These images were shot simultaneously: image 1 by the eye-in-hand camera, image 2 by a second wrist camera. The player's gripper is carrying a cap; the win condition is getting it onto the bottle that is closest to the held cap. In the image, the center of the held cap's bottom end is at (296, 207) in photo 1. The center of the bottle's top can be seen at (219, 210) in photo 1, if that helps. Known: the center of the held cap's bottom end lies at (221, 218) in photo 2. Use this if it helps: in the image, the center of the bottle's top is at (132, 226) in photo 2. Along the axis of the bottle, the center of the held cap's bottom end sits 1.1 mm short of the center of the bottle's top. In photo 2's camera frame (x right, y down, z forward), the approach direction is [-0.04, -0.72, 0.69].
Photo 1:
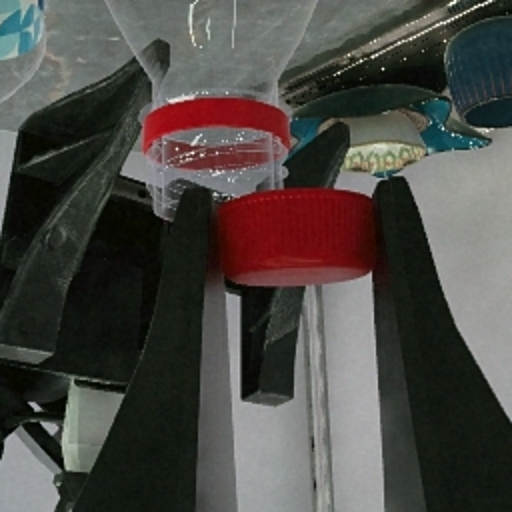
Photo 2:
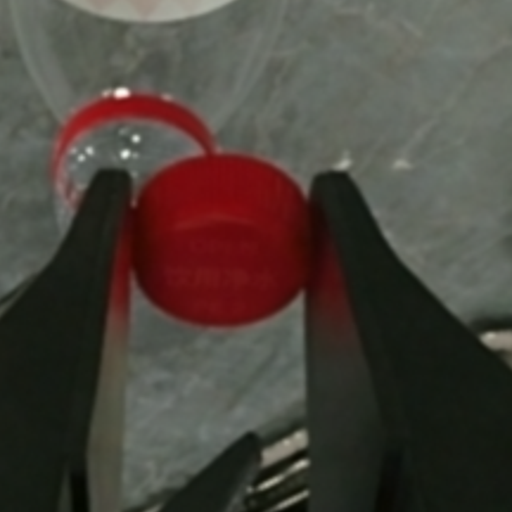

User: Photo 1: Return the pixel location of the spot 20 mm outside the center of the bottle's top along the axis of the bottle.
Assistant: (222, 318)

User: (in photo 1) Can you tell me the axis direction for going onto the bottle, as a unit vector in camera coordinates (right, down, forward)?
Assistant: [-0.06, -0.96, 0.27]

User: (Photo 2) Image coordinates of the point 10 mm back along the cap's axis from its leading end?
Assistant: (221, 264)

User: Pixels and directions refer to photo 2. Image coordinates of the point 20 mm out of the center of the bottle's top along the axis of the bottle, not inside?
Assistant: (127, 320)

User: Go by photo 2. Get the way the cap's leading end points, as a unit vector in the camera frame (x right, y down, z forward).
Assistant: [-0.03, -0.72, 0.69]

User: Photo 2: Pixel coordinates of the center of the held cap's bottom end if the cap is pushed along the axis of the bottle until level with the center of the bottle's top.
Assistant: (221, 213)

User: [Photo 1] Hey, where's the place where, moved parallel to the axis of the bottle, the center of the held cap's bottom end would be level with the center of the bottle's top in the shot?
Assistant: (296, 201)

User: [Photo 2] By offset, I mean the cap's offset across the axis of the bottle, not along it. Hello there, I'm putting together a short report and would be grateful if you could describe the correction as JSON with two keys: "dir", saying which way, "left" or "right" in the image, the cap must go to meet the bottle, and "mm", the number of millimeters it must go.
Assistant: {"dir": "left", "mm": 14.5}

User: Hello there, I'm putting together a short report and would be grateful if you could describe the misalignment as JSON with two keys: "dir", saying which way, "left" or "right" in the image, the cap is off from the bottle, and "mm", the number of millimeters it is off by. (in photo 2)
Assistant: {"dir": "right", "mm": 14.5}

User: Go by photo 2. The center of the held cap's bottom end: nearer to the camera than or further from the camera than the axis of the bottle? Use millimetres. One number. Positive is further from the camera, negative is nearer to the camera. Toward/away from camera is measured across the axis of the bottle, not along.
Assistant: -3.3

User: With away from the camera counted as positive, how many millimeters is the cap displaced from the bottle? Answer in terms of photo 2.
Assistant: -3.3 mm

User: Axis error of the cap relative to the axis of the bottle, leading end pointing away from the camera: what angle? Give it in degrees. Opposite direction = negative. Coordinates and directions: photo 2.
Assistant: 0
